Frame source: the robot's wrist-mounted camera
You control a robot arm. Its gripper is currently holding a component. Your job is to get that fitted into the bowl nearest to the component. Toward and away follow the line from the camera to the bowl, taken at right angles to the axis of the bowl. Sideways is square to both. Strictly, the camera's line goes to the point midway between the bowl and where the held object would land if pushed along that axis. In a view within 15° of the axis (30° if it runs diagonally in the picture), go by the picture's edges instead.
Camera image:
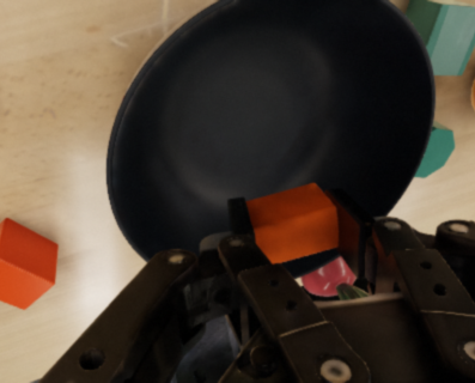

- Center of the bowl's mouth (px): [286, 172]
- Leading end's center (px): [279, 211]
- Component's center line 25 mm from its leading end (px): [292, 234]
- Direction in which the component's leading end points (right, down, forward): [-0.10, -0.33, 0.94]
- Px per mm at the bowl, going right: 2.0
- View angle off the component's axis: 25°
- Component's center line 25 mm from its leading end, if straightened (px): [303, 247]
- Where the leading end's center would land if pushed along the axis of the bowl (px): [264, 187]

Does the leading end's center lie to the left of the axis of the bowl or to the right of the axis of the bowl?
Left

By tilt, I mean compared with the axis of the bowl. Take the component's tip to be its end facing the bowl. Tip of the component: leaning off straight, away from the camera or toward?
Away

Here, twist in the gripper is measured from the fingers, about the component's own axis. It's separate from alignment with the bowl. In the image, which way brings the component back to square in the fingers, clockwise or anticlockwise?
clockwise

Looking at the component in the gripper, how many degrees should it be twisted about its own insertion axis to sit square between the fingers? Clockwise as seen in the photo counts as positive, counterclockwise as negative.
11°
